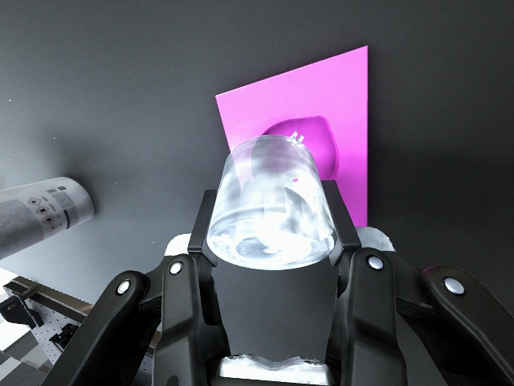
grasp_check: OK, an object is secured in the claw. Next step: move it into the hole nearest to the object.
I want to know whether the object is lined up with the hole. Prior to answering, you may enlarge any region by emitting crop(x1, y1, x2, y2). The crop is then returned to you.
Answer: crop(170, 100, 390, 320)
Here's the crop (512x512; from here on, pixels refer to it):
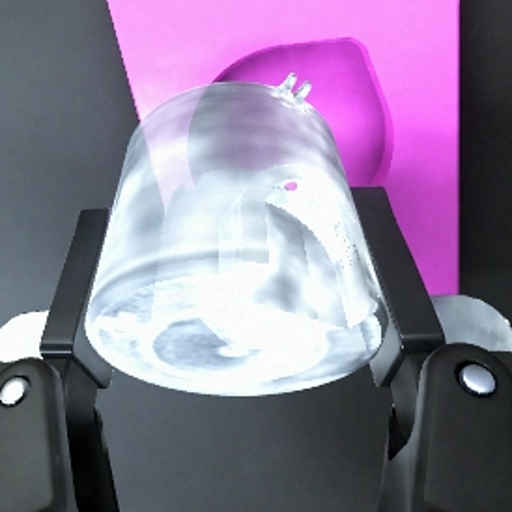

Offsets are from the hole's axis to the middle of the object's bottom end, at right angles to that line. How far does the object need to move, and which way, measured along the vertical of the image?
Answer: 4.4 mm toward the top

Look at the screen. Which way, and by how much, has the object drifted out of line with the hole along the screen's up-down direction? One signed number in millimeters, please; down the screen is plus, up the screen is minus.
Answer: +4.4 mm

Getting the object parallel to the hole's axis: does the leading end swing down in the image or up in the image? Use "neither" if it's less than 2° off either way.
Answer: Down

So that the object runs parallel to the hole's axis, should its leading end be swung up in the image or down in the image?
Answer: Down
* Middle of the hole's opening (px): x=289, y=147
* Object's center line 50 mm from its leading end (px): x=239, y=344
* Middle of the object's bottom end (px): x=234, y=172
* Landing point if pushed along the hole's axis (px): x=241, y=159
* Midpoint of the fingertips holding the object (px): x=230, y=209

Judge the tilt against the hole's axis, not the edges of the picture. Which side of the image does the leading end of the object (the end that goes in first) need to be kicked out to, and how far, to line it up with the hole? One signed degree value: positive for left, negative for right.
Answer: -10°

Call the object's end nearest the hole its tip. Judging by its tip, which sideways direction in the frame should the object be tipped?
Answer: Right

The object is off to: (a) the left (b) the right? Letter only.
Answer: a

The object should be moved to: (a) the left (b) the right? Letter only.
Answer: b
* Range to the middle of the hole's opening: 12.2 cm
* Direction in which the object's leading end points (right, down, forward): [0.03, -0.75, 0.66]
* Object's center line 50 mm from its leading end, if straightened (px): x=189, y=254
